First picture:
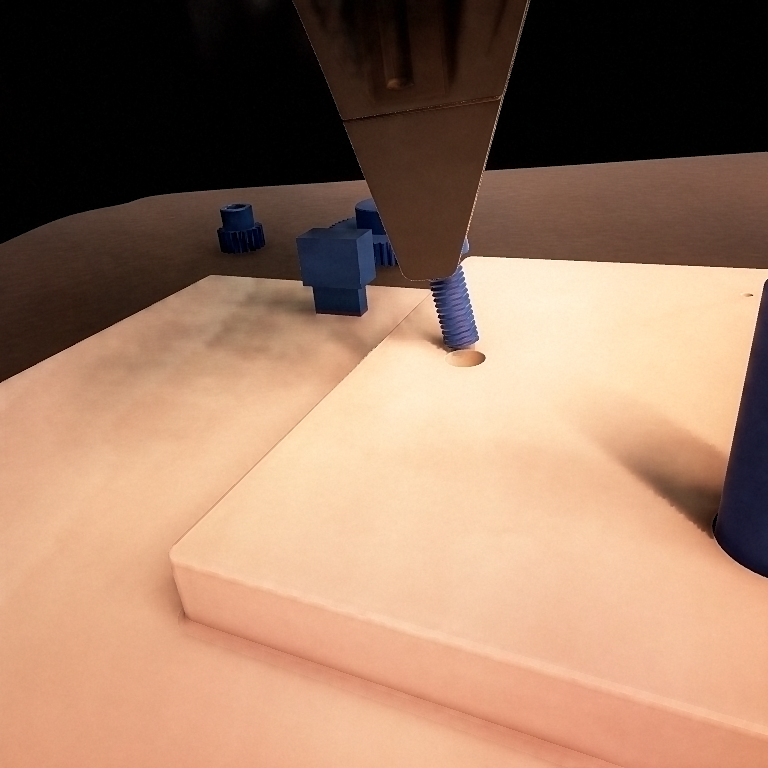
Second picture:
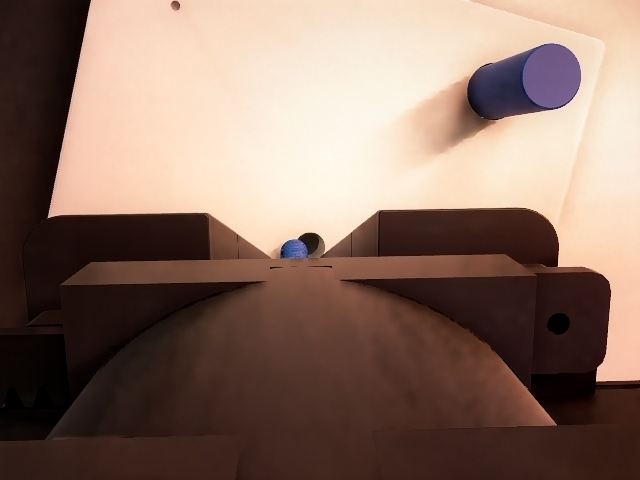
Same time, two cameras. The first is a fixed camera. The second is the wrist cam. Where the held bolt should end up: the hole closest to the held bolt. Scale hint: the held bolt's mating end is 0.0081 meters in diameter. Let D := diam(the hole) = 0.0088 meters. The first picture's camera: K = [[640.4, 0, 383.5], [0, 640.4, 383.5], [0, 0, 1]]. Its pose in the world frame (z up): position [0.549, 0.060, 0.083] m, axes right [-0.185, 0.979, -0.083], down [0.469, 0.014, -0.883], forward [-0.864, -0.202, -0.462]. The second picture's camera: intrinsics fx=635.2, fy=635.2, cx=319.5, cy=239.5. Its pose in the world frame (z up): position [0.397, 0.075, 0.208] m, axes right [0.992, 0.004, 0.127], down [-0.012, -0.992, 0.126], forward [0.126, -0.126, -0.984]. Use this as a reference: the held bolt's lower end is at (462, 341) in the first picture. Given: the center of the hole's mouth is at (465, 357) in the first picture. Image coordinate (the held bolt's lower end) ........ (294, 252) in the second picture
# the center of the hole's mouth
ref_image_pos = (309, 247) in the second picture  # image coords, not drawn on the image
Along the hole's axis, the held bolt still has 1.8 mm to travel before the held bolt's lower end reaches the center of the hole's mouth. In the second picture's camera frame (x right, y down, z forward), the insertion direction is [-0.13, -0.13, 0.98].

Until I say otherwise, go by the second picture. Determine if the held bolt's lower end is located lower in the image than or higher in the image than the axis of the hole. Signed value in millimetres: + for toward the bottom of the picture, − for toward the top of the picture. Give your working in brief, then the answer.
Leading end at (294, 252), hole at (309, 247)
Gap along the axis ≈ 1.8 mm
Pushed straight in, it lands at (293, 251)
Its miss has a component of 3.3 px toward the bottom of the picture
Scale that way ≈ 3.3 px/mm
Offset = 3.3 / 3.3 = 1.0 mm
=> +1.0

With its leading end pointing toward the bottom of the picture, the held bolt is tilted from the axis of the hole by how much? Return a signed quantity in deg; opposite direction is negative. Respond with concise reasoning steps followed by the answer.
Leading end at (294, 252)
10 mm back along its center line: (294, 264)
If it were straight, that would be at (297, 257)
The difference has a component of 7.1 px toward the bottom of the picture
At about 3.51 px/mm, that's 7.1 / 3.51 = 2.0 mm
Its tail end leans asin(2.0 / 10) = 12° that way, so its leading end points toward the top of the picture
=> -12

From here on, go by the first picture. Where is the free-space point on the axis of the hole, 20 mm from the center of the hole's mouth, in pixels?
(462, 272)

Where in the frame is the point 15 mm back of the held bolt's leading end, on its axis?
(446, 279)

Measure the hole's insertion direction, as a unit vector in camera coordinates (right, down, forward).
[0.08, 0.88, 0.46]

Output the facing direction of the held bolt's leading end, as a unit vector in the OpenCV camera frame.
[0.27, 0.89, 0.36]

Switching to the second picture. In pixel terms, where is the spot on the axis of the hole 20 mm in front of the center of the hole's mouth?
(318, 257)

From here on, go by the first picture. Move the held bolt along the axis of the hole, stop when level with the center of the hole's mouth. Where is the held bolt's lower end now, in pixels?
(462, 348)
